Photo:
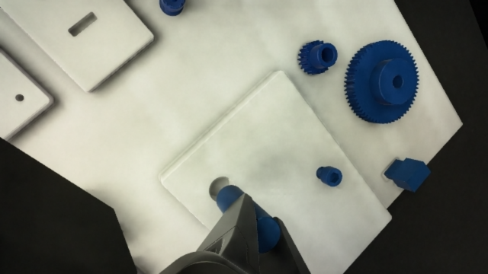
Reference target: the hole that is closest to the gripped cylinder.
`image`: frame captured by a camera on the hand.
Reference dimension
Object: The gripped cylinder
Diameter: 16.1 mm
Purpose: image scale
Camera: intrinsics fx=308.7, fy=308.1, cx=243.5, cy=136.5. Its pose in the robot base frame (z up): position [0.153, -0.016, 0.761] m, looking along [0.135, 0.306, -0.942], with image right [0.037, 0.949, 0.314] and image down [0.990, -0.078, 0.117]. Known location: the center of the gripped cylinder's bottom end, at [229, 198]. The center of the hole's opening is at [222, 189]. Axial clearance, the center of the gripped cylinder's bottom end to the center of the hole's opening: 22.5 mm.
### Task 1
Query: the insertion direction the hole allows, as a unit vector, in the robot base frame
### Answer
[0.00, 0.00, -1.00]

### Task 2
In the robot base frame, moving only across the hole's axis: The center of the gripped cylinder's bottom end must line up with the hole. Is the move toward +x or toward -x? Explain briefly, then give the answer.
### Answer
Move to the right ≈ 1.3 mm, along [0.04, 1.00, 0.00]
Move toward the bottom of the picture ≈ 1.4 mm, along [1.00, -0.04, 0.00]
x: 1.3 × 0.04 + 1.4 × 1.0 = 1.5 mm
Final answer: +x

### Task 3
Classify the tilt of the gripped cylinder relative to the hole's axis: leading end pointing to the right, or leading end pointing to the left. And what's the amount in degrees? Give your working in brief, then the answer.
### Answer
Leading end at [229, 198]
30 mm back along its center line: [248, 218]
If it were straight, that would be at [246, 217]
The difference has a component of 1.2 px to the right
At about 2.0 px/mm, that's 1.2 / 2.0 = 0.6 mm
Its rear end leans asin(0.6 / 30) = 1° that way, so its leading end points to the left
Final answer: left, 1°

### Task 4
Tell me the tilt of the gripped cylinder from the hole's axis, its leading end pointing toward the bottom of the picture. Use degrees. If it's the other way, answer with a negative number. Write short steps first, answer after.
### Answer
Leading end at [229, 198]
30 mm back along its center line: [248, 218]
If it were straight, that would be at [246, 217]
The difference has a component of 0.9 px toward the bottom of the picture
At about 2.01 px/mm, that's 0.9 / 2.01 = 0.4 mm
Its rear end leans asin(0.4 / 30) = 1° that way, so its leading end points toward the top of the picture
Final answer: -1

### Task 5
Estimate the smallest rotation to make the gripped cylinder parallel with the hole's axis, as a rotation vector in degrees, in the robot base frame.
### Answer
[1, -1, 0]

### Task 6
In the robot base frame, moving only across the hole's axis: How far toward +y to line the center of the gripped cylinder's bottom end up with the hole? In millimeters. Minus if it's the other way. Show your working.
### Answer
Move to the right ≈ 1.3 mm, along [0.04, 1.00, 0.00]
Move toward the bottom of the picture ≈ 1.4 mm, along [1.00, -0.04, 0.00]
y: 1.3 × 1.0 + 1.4 × -0.04 = 1.2 mm
Final answer: 1.2

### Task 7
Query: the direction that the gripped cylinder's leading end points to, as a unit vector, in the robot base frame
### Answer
[-0.02, -0.02, -1.00]
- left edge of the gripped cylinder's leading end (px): [215, 200]
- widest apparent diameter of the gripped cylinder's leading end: 29 px
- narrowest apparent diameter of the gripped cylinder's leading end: 26 px
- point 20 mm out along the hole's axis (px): [230, 199]
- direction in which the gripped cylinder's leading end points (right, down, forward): [-0.33, -0.13, 0.93]
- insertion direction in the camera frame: [-0.31, -0.12, 0.94]
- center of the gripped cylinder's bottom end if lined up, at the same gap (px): [232, 200]
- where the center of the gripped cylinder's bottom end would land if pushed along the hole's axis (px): [220, 187]
